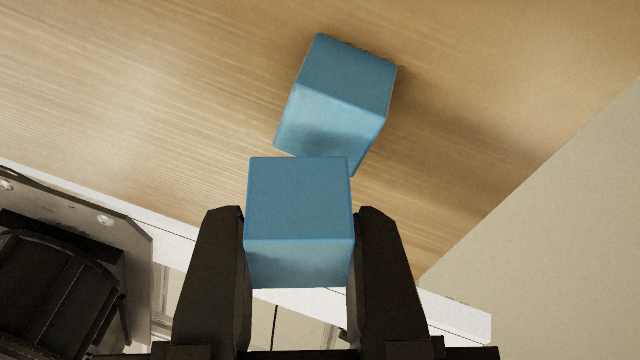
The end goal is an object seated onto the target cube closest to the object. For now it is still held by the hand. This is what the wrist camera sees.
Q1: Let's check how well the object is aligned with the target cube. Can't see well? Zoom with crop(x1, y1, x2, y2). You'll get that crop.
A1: crop(180, 10, 460, 290)
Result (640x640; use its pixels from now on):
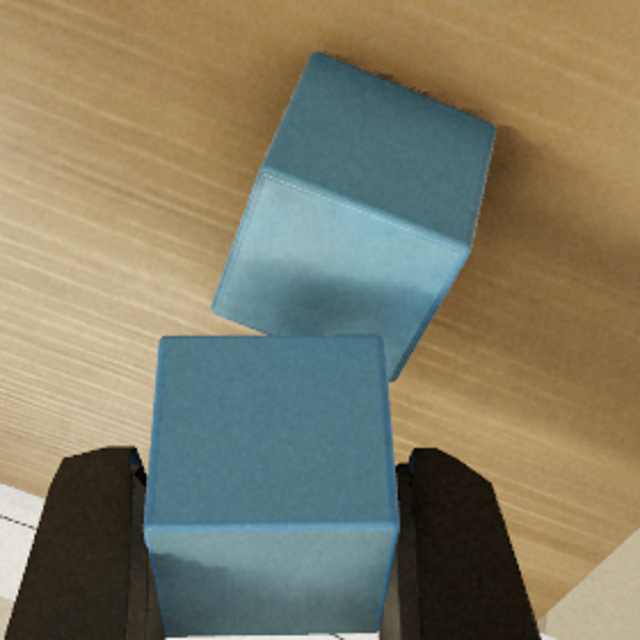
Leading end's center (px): [272, 399]
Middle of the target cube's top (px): [330, 286]
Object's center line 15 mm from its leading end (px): [272, 492]
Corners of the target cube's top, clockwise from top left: [254, 165], [474, 251], [394, 388], [205, 317]
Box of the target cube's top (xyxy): [205, 165, 474, 388]
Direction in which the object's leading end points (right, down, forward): [-0.03, -0.79, 0.62]
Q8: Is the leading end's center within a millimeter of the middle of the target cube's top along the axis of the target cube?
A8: No
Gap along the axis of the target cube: 14.2 mm
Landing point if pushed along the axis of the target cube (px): [296, 326]
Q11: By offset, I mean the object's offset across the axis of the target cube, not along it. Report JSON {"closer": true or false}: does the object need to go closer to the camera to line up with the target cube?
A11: {"closer": true}
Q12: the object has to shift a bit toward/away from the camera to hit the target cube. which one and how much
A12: toward, 9.9 mm
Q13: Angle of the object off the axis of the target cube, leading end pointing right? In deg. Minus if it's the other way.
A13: -15
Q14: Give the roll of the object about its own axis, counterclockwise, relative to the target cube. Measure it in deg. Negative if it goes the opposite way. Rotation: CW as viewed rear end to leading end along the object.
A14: 15
